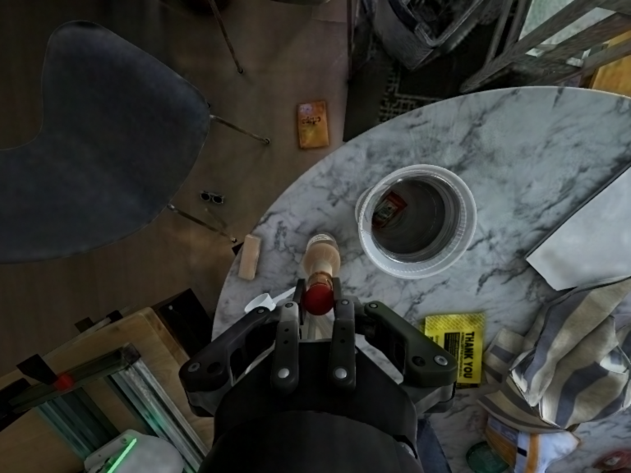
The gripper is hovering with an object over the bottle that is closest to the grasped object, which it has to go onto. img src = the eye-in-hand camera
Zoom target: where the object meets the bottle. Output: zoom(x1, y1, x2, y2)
zoom(270, 250, 370, 350)
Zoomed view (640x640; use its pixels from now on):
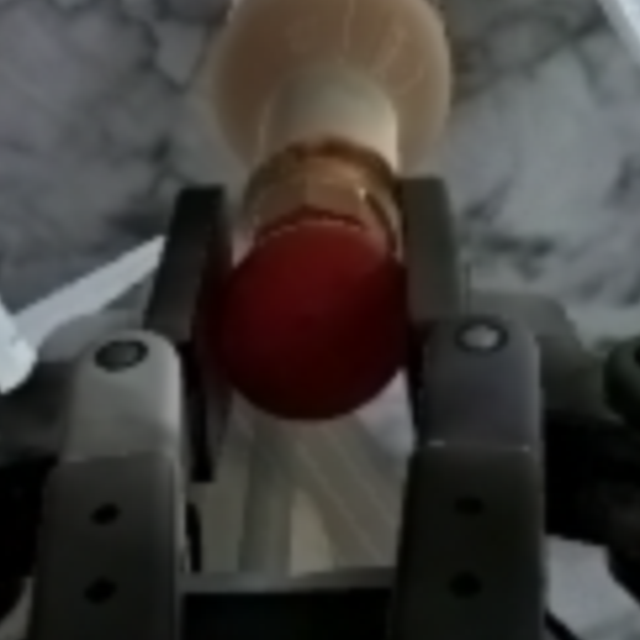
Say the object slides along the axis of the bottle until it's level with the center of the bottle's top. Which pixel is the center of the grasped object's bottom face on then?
(318, 266)
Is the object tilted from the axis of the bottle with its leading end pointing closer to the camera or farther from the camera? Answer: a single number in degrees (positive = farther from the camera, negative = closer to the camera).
22
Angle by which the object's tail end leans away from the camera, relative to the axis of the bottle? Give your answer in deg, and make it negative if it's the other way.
-22
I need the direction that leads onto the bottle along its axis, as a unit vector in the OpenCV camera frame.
[0.05, -0.22, 0.97]
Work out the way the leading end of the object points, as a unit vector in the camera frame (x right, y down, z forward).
[0.10, 0.16, 0.98]
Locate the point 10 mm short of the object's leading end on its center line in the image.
(309, 322)
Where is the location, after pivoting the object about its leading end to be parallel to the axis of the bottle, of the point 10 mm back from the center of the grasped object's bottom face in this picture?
(313, 351)
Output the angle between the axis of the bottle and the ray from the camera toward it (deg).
27
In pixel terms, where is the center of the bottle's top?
(314, 272)
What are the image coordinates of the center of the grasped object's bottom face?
(316, 312)
